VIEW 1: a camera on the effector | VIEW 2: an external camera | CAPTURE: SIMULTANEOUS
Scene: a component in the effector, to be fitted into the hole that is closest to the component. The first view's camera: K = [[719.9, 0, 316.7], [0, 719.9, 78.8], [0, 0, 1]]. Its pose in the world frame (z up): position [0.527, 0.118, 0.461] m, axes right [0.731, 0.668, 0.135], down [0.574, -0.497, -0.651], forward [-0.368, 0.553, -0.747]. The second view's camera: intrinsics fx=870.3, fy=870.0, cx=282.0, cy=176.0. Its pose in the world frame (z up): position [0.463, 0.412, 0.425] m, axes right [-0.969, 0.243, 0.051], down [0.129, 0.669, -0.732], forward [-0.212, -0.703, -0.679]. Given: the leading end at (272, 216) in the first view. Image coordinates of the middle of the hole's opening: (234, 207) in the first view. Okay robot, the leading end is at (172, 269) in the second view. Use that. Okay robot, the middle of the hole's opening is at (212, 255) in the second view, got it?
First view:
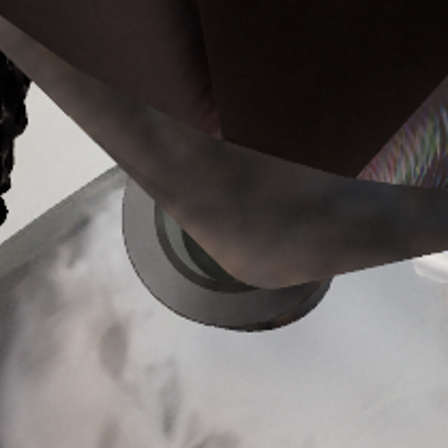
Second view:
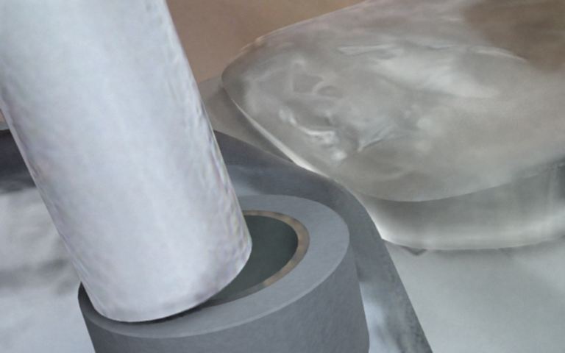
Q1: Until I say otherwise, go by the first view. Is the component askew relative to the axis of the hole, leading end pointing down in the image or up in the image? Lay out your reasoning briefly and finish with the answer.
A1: Leading end at (272, 216)
50 mm back along its center line: (277, 200)
If it were straight, that would be at (260, 195)
The difference has a component of 4.3 px down in the image
At about 3.16 px/mm, that's 4.3 / 3.16 = 1.4 mm
Its rear end leans asin(1.4 / 50) = 2° that way, so its leading end points up in the image
So: up

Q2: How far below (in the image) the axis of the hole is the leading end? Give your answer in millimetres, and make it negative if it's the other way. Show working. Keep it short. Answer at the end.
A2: Leading end at (272, 216), hole at (234, 207)
Gap along the axis ≈ 3.1 mm
Pushed straight in, it lands at (273, 217)
Its miss has a component of 9.9 px down in the image
Scale that way ≈ 2.6 px/mm
Offset = 9.9 / 2.6 = 3.8 mm
So: 3.8

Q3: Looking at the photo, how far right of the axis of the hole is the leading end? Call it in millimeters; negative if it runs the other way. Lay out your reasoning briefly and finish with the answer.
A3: Leading end at (272, 216), hole at (234, 207)
Gap along the axis ≈ 3.1 mm
Pushed straight in, it lands at (273, 217)
Its miss has a component of 38.5 px right
Scale that way ≈ 2.57 px/mm
Offset = 38.5 / 2.57 = 15.0 mm
So: 15.0

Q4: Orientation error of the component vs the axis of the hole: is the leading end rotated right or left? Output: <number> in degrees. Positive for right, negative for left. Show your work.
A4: Leading end at (272, 216)
50 mm back along its center line: (277, 200)
If it were straight, that would be at (260, 195)
The difference has a component of 16.5 px right
At about 3.15 px/mm, that's 16.5 / 3.15 = 5.2 mm
Its rear end leans asin(5.2 / 50) = 6° that way, so its leading end points left
So: -6
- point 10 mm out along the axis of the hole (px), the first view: (231, 203)
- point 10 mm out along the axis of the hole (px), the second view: (205, 228)
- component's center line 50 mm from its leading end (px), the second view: (113, 128)
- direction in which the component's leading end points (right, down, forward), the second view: [0.28, 0.85, 0.44]
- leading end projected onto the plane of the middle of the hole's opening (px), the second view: (174, 277)

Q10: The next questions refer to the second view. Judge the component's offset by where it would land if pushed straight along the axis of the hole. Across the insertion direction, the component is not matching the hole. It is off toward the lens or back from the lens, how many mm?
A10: Toward the lens, 7.6 mm.

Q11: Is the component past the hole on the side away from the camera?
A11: No
